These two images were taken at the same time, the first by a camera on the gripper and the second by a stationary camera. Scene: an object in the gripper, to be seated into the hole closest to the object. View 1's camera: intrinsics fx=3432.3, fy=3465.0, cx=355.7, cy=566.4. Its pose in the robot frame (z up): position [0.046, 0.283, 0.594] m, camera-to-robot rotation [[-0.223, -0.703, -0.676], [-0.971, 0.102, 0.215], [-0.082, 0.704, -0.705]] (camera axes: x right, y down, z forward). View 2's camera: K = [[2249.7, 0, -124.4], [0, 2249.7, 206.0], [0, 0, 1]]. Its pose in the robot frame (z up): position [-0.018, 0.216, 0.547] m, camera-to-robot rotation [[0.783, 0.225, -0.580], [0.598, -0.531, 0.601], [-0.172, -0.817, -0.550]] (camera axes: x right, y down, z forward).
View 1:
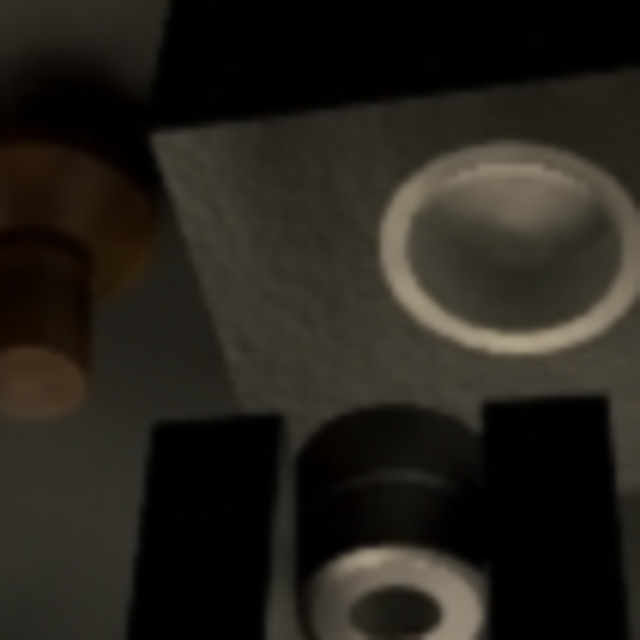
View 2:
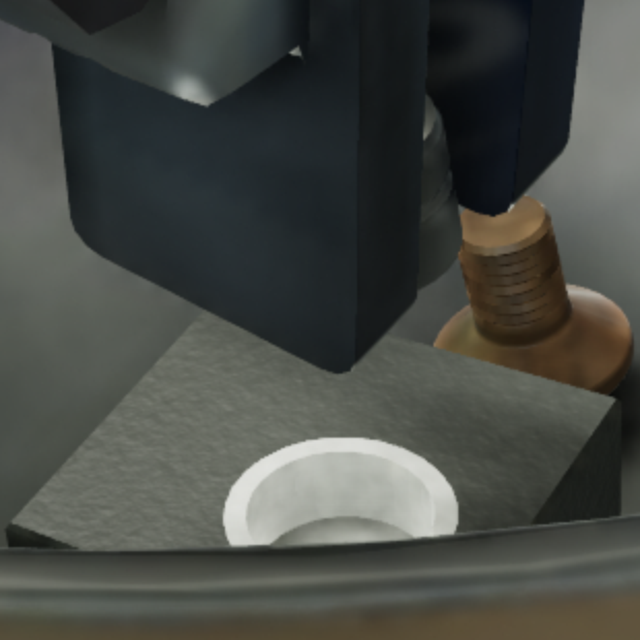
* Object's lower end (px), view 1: (395, 470)
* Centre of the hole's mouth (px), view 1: (514, 250)
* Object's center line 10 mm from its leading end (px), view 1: (396, 613)
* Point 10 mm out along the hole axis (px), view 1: (505, 366)
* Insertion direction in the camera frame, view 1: [0.08, -0.70, 0.71]
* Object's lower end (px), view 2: (375, 251)
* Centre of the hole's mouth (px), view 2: (339, 512)
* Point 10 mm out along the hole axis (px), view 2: (330, 398)
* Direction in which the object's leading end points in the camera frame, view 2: [0.28, 0.80, 0.53]
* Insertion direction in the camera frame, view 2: [0.17, 0.82, 0.55]
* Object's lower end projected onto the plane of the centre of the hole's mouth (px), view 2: (389, 468)
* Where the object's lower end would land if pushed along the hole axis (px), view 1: (418, 249)

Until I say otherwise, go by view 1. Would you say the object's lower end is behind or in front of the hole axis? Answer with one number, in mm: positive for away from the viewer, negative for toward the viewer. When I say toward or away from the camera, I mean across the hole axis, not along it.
1

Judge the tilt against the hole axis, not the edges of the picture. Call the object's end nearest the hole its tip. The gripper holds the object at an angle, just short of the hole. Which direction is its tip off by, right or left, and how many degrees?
Left, 5 degrees

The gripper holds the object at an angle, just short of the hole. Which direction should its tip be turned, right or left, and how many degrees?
Right, 5 degrees

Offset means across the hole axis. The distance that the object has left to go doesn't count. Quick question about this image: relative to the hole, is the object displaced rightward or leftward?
It's displaced leftward.

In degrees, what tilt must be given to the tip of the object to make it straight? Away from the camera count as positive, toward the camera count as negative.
+4°

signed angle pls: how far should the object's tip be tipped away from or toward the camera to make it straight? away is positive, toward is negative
+4°

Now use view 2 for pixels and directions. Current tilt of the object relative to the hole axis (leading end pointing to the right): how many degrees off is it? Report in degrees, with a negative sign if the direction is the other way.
6

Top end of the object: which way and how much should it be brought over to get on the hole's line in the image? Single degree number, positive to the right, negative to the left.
6°
